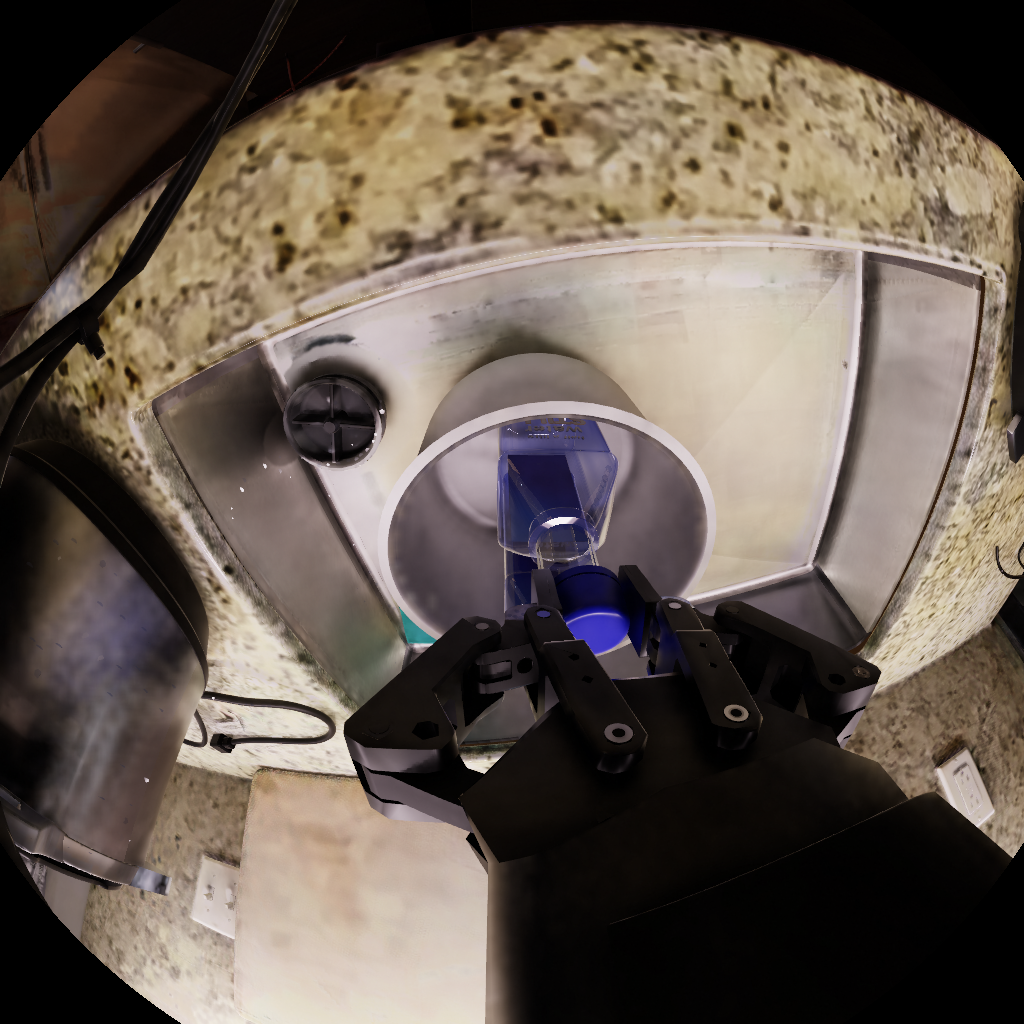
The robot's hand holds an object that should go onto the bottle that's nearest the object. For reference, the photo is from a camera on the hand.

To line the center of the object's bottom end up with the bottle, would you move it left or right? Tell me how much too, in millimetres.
left, 4 mm
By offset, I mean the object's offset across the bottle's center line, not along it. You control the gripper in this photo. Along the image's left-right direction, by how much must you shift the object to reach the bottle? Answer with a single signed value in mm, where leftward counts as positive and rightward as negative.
+4 mm
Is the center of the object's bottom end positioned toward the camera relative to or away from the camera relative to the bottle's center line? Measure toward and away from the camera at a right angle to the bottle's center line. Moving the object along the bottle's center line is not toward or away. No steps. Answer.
away
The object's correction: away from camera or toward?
Toward the camera.
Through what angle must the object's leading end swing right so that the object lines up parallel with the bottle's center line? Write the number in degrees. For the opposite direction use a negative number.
0
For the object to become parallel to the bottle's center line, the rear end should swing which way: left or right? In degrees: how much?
0°
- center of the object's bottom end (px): (583, 593)
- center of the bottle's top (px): (570, 578)
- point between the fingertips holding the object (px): (582, 591)
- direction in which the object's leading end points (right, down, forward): [-0.03, -0.56, 0.83]
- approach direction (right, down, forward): [-0.03, -0.58, 0.81]
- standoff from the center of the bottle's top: 3 mm
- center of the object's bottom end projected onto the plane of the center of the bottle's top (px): (582, 588)
